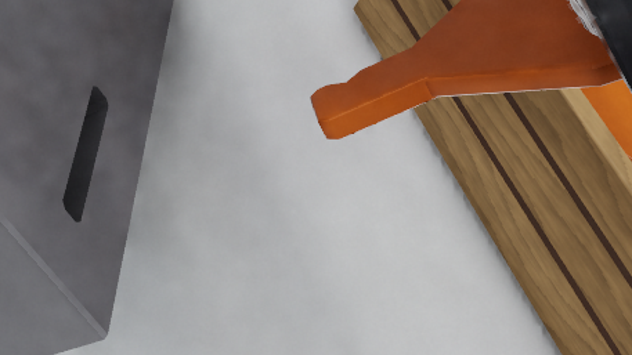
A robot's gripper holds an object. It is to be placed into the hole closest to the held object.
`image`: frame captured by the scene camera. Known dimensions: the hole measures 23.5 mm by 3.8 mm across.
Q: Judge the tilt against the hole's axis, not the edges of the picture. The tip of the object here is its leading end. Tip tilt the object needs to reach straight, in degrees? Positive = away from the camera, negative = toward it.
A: +15°
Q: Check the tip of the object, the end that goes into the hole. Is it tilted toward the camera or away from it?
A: Toward the camera
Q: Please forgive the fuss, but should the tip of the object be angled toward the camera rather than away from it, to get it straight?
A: No
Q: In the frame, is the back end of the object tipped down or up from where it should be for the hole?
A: up
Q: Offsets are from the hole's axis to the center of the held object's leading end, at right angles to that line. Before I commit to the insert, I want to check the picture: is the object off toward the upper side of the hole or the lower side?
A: It's off toward the lower side in the picture.
